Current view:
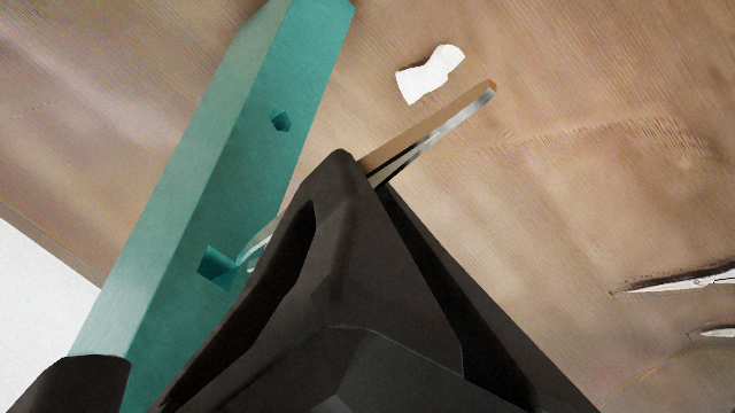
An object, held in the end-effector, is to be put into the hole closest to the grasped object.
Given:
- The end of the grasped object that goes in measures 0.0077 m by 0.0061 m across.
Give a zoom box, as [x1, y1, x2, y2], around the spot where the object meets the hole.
[170, 200, 290, 320]
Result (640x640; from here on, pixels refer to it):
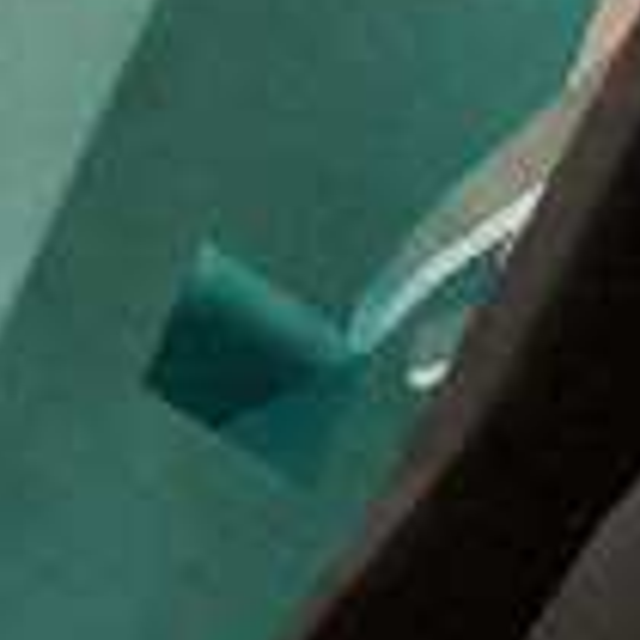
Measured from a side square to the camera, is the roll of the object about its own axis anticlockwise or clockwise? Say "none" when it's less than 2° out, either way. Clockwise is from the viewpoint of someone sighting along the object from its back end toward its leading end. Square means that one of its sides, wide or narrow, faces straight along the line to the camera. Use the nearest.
anticlockwise
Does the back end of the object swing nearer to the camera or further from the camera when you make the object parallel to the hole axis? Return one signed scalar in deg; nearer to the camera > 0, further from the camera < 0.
3
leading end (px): (390, 344)
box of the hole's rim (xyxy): [140, 240, 369, 493]
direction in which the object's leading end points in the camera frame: [-0.65, 0.44, 0.62]
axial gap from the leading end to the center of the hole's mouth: 10.1 mm
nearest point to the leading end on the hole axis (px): (373, 305)
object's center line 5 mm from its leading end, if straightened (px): (451, 312)
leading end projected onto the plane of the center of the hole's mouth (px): (274, 405)
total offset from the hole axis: 2.0 mm
